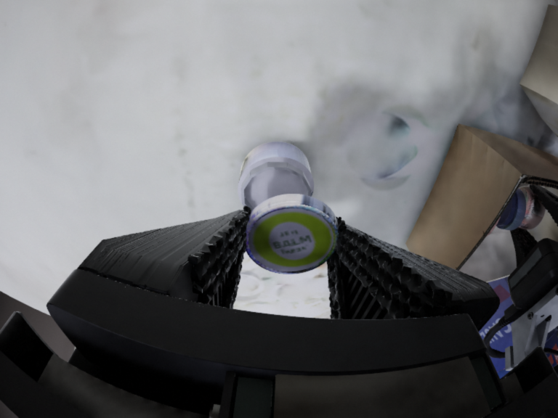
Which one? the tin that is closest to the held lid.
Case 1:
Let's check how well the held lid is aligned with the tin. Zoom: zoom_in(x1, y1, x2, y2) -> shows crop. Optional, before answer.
zoom_in(210, 110, 380, 280)
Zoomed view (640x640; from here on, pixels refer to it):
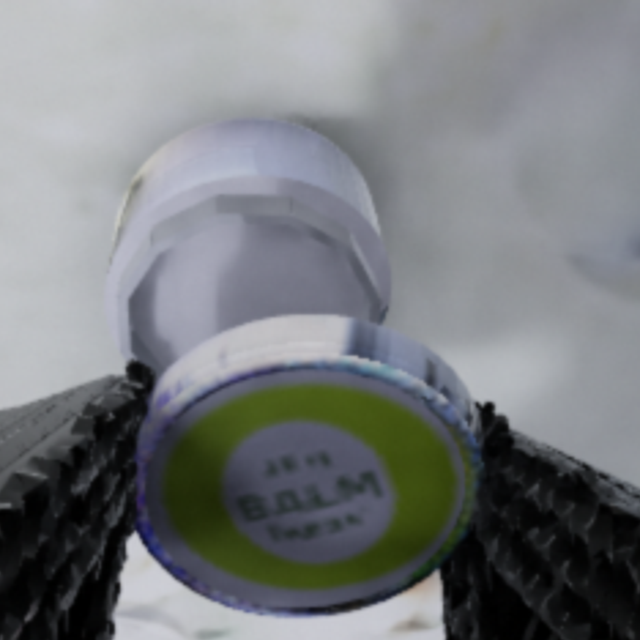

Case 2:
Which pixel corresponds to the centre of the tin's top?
(249,327)

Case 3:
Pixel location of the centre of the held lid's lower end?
(305,465)

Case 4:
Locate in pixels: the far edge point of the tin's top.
(258,424)

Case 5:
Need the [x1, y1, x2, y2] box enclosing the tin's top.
[117, 213, 381, 422]

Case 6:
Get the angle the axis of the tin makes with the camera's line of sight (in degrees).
38

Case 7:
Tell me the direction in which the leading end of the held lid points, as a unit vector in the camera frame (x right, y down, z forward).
[0.05, -0.56, 0.83]

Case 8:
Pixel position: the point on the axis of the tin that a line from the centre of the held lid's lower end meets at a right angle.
(255,444)

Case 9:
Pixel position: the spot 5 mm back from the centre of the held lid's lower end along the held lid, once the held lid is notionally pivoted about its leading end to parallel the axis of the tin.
(308,497)

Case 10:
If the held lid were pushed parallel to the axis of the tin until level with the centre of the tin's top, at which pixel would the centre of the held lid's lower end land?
(292,347)

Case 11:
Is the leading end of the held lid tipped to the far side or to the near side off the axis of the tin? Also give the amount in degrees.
7 degrees to the far side

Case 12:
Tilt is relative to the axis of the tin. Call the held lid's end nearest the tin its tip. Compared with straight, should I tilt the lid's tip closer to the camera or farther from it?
Closer to the camera.

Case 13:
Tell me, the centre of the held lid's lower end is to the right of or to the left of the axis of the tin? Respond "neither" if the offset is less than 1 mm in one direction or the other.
right

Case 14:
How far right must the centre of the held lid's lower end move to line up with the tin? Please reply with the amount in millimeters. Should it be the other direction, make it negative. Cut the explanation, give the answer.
-5.6

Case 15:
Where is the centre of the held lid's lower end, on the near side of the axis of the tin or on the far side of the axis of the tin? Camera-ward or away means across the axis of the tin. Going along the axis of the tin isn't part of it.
far side
